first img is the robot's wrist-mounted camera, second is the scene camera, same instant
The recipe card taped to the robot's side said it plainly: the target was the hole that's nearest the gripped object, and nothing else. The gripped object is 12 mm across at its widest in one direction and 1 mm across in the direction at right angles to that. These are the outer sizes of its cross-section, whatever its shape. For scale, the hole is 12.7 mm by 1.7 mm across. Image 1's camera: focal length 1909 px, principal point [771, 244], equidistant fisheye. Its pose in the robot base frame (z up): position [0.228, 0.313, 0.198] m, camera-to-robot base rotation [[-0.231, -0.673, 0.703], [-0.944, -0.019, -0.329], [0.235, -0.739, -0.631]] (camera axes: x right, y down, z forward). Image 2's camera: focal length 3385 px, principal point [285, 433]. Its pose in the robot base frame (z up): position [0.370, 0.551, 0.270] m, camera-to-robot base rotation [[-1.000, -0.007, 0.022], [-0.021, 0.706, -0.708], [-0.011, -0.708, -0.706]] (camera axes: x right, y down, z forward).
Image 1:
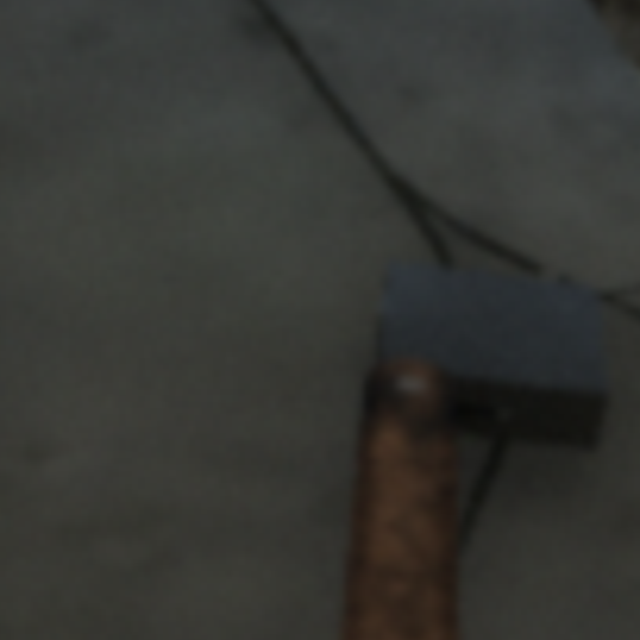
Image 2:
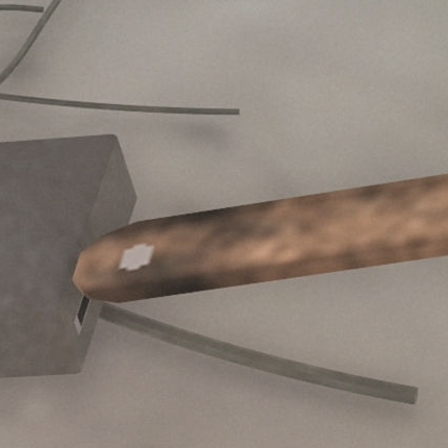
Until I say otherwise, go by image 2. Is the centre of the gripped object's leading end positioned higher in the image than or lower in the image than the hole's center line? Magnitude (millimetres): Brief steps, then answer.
Leading end at [78, 269], hole at [91, 283]
Gap along the axis ≈ 2.0 mm
Pushed straight in, it lands at [60, 270]
Its miss has a component of 15.3 px up in the image
Scale that way ≈ 9.0 px/mm
Offset = 15.3 / 9.0 = 1.7 mm
=> higher, 1.7 mm

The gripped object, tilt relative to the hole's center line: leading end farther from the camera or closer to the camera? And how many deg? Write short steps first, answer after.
If it were straight, the gripped object would be seen about 70° from end-on
It's seen about 66° from end-on
Its tail end leans 70 - 66 = 4° closer to the camera, so its leading end points farther from the camera
=> farther, 4 degrees

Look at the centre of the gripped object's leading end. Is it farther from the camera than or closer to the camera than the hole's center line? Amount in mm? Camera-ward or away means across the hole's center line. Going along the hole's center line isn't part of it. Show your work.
Image 2: leading end at [78, 269], hole at [91, 283]
Image 1: leading end at [412, 363], hole at [452, 408]
Let g be the gap along the axis, d the offset away from image 2's camera, and s the offset downward in image 2
s ≈ -1.7 mm
In image 2 it looks -1.3 mm out along the axis: 0.94 g + 0.33 d = -1.3
In image 1 it looks -5.4 mm across the axis (right is positive): 0.68 d - 0.73 s = -5.4
Solving: g = 2.0 mm, d = -9.8 mm
=> closer, 9.8 mm

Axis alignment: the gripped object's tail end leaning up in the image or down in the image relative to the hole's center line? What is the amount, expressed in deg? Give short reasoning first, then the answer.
Leading end at [78, 269]
30 mm back along its center line: [332, 231]
If it were straight, that would be at [341, 252]
The difference has a component of 21.9 px up in the image
At about 9.37 px/mm, that's 21.9 / 9.37 = 2.3 mm
Its tail end leans asin(2.3 / 30) = 4° that way, so its leading end points down in the image
=> up, 4 degrees

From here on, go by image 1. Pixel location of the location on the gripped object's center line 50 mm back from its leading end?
[402, 566]

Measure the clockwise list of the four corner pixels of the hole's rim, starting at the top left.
[406, 397], [500, 408], [498, 418], [405, 407]

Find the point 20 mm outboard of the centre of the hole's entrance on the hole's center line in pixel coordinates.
[452, 496]

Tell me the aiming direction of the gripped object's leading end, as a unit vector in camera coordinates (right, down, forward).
[-0.15, -0.38, 0.91]

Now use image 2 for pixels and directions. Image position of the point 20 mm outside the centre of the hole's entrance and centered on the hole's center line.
[261, 273]

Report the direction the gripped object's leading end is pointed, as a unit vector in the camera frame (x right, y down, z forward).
[-0.92, 0.12, 0.36]

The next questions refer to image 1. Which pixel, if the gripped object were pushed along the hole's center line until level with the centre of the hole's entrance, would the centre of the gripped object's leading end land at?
[412, 354]

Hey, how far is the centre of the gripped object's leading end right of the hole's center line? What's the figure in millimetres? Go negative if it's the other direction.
-5.6

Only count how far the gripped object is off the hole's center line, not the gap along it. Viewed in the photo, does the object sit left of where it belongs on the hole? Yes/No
Yes
